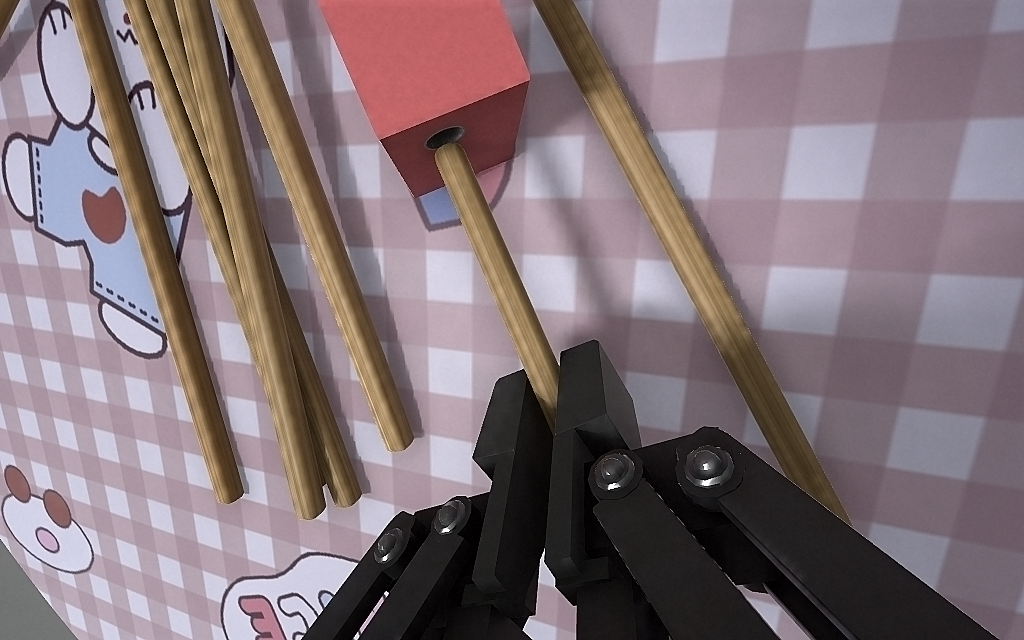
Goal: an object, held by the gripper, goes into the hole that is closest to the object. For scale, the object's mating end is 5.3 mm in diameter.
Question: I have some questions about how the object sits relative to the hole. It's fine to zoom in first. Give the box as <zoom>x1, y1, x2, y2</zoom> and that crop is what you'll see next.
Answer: <zoom>340, 70, 530, 260</zoom>
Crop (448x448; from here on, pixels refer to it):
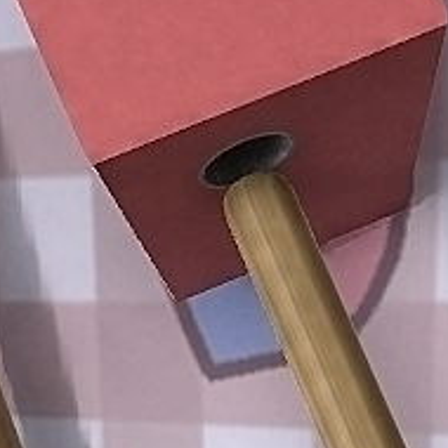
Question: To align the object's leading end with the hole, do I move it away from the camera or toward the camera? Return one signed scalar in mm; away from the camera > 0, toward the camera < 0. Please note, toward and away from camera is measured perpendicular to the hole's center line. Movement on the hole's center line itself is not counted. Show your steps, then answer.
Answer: Leading end at (250, 184), hole at (247, 161)
Gap along the axis ≈ 0.3 mm
Pushed straight in, it lands at (249, 180)
Its miss has a component of 18.4 px away from the camera
Scale that way ≈ 5.5 px/mm
Offset = 18.4 / 5.5 = 3.3 mm
Answer: -3.3
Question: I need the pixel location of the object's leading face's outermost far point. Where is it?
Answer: (255, 195)
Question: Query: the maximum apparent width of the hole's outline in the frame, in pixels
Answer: 95
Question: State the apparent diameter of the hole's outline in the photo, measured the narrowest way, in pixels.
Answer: 37
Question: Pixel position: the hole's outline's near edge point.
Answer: (240, 143)
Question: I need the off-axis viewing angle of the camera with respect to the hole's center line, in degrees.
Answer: 69
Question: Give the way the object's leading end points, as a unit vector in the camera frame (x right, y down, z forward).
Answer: [-0.40, -0.91, -0.08]
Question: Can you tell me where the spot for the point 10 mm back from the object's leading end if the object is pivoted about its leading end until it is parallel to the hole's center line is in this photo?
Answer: (307, 316)
